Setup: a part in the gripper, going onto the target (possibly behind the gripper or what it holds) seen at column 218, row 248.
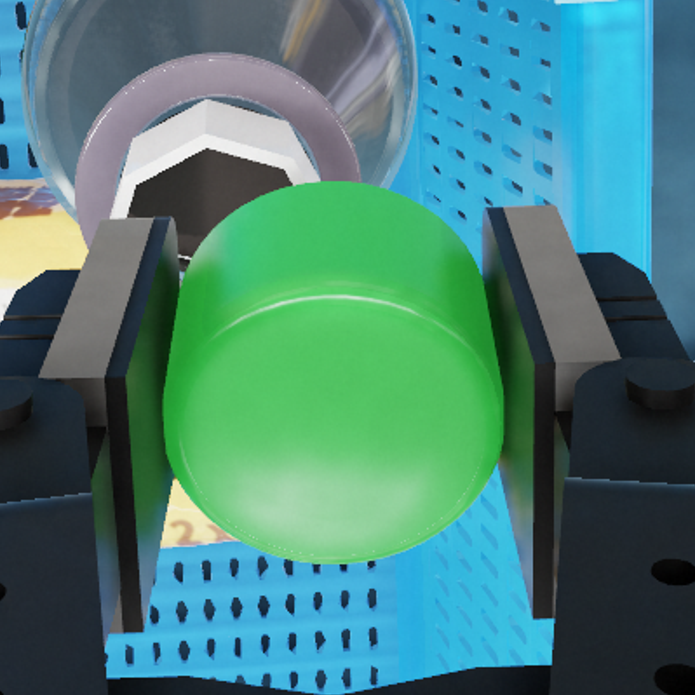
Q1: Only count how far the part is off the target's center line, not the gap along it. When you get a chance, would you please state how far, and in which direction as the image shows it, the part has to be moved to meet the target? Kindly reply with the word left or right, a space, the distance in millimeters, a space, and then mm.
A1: left 11.1 mm
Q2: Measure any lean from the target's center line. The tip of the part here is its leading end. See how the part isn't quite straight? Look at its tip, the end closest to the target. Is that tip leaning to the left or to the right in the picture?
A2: Right
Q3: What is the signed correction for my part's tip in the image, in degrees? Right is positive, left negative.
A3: -4°
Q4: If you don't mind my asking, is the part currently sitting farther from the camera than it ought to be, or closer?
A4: farther
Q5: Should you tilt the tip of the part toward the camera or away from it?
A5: away
